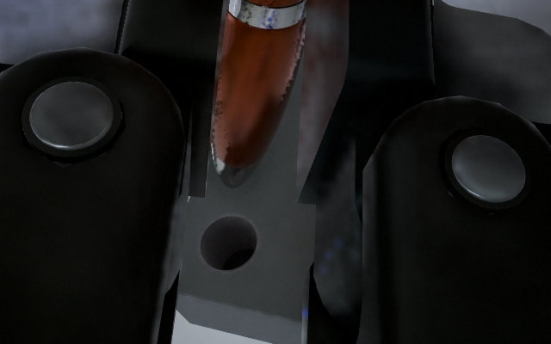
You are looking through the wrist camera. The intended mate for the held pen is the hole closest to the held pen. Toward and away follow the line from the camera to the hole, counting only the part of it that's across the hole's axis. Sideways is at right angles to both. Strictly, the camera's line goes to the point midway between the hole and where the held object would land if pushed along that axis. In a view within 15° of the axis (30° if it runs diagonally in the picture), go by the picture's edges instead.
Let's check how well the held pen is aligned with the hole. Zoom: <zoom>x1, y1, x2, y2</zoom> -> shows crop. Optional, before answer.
<zoom>80, 30, 320, 270</zoom>
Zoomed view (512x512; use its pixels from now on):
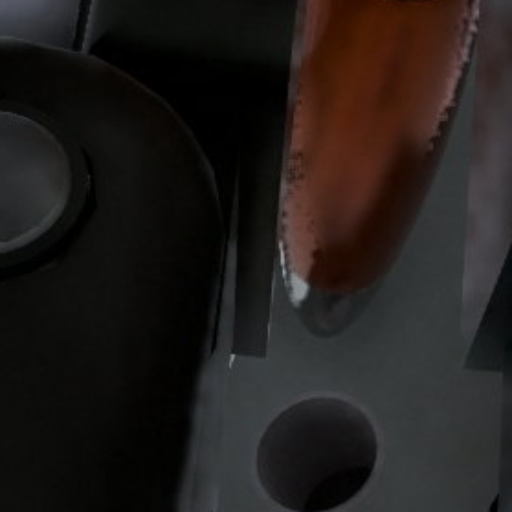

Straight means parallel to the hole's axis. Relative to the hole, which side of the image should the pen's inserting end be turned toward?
Right

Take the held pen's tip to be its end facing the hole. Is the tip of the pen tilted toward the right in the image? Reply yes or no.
no

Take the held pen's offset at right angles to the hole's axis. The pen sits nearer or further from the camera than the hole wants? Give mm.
Further, 7.2 mm.

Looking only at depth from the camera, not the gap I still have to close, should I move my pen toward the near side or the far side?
Toward the near side.

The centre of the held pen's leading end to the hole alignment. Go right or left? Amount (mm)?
6.5 mm left

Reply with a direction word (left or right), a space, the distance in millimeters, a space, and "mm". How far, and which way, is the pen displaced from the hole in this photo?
right 6.5 mm

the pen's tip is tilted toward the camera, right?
no
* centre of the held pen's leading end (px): [324, 321]
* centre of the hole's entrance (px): [316, 453]
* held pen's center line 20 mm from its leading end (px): [346, 210]
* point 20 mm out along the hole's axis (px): [258, 357]
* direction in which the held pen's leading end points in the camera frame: [-0.15, 0.46, 0.88]
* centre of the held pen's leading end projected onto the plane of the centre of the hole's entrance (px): [344, 363]
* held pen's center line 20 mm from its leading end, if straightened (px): [265, 201]
